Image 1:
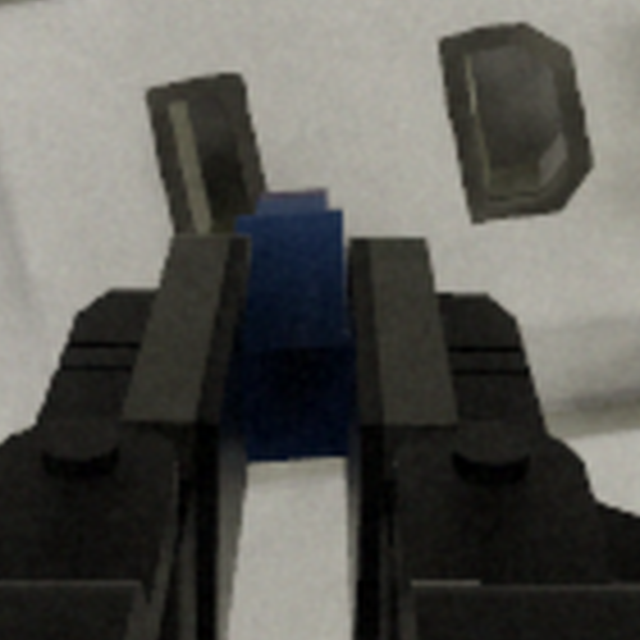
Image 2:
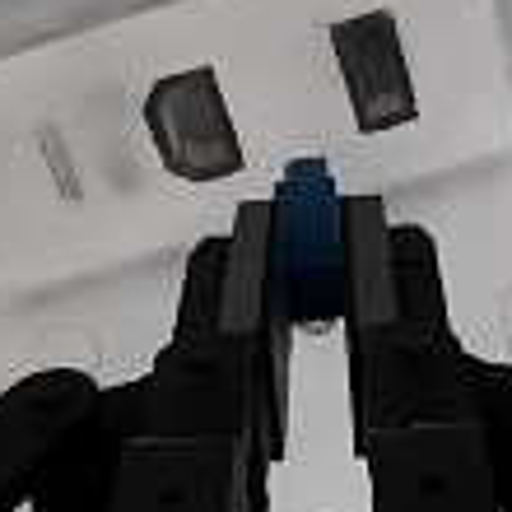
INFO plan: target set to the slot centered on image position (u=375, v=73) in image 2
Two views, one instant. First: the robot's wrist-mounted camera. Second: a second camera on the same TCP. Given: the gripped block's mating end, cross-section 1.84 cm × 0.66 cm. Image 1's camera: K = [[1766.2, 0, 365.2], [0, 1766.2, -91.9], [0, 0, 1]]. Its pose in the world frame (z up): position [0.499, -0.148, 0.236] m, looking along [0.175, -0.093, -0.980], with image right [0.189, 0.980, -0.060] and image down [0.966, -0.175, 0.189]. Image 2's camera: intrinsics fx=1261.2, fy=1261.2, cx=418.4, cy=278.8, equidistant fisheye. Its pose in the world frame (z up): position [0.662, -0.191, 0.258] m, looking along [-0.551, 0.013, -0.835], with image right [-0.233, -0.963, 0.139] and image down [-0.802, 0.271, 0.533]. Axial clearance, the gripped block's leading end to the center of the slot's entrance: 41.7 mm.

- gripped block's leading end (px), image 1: [301, 282]
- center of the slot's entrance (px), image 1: [212, 175]
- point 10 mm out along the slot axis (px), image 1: [200, 205]
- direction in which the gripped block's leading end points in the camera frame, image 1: [-0.02, -0.17, 0.98]
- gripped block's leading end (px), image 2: [315, 206]
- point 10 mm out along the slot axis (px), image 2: [381, 94]
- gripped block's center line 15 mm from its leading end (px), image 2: [314, 255]
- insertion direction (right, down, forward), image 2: [-0.14, -0.53, 0.83]
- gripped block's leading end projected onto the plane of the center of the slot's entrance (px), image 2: [301, 101]
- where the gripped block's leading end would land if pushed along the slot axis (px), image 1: [334, 143]
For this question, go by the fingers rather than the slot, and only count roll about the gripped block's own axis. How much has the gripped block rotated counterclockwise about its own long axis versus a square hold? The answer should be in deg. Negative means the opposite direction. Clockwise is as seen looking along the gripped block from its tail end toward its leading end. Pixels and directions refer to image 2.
6
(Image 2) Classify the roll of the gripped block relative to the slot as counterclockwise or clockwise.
clockwise
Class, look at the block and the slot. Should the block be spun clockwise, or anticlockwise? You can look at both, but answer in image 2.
anticlockwise
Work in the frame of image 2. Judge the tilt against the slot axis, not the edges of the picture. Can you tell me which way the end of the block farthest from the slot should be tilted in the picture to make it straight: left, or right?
Right
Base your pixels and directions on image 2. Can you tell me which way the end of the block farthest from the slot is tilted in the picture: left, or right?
Left
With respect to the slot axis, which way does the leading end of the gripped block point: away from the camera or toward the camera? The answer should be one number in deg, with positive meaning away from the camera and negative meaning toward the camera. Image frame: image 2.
0
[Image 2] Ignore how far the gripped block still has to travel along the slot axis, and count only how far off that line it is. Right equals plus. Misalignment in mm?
-15 mm
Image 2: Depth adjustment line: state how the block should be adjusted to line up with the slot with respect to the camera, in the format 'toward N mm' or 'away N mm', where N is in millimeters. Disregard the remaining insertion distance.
toward 3 mm
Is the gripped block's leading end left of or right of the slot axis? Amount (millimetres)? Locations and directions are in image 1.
13 mm right
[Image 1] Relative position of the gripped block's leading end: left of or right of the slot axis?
right
